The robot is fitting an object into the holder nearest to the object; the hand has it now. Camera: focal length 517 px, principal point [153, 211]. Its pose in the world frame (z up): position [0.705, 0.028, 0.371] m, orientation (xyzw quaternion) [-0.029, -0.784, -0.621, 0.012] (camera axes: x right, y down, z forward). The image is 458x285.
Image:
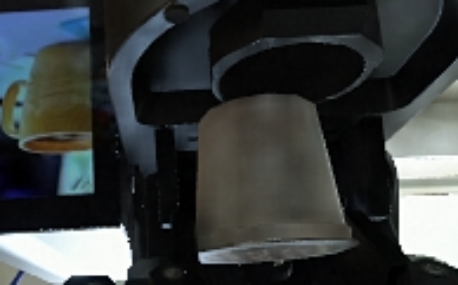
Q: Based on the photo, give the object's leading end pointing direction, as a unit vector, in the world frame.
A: [0.00, -0.03, -1.00]
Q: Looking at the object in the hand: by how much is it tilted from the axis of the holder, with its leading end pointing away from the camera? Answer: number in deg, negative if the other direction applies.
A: -2
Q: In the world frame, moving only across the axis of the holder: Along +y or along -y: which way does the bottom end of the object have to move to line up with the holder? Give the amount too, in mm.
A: 1 mm +y
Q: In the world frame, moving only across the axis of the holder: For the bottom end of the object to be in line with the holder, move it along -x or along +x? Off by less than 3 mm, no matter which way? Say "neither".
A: -x
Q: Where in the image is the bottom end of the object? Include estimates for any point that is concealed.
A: [256, 116]
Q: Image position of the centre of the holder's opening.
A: [289, 78]
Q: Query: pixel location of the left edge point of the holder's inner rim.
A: [219, 90]
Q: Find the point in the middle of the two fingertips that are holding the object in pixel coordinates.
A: [261, 237]
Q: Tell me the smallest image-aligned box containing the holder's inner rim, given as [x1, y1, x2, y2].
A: [219, 40, 364, 107]
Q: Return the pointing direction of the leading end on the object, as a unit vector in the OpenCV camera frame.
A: [-0.06, -0.98, 0.20]
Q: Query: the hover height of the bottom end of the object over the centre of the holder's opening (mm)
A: 13
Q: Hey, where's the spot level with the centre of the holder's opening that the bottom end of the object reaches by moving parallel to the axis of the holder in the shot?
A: [252, 80]
